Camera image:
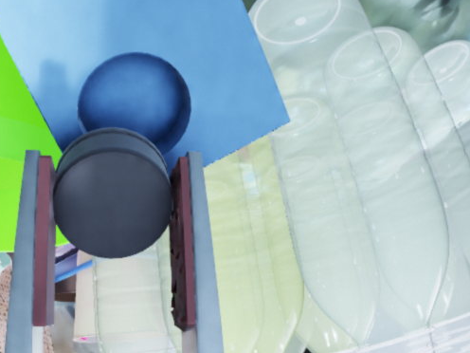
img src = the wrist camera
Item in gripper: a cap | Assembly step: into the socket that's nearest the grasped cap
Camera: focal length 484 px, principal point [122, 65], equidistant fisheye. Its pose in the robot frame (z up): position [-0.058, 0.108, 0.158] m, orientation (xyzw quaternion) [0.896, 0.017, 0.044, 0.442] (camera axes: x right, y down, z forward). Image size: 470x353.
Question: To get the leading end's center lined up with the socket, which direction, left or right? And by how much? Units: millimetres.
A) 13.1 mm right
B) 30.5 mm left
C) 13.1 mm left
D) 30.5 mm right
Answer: A
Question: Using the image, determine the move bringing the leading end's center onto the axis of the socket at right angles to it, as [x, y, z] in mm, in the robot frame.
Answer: [7.4, 14.6, -14.3]
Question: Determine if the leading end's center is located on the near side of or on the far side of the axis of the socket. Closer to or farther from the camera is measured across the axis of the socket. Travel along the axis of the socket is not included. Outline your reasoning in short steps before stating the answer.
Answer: Leading end at [111, 180], socket at [135, 109]
Gap along the axis ≈ 4.7 mm
Pushed straight in, it lands at [110, 174]
Its miss has a component of 54.6 px to the far side
Scale that way ≈ 3.15 px/mm
Offset = 54.6 / 3.15 = 17.3 mm
Answer: far side
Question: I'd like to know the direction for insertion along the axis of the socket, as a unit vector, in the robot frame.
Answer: [0.00, -0.70, -0.71]
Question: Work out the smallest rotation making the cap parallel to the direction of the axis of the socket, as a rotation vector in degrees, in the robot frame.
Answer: [0, 2, -2]
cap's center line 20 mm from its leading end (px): [113, 208]
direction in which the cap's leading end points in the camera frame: [-0.04, -0.14, 0.99]
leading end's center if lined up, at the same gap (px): [136, 113]
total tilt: 3°
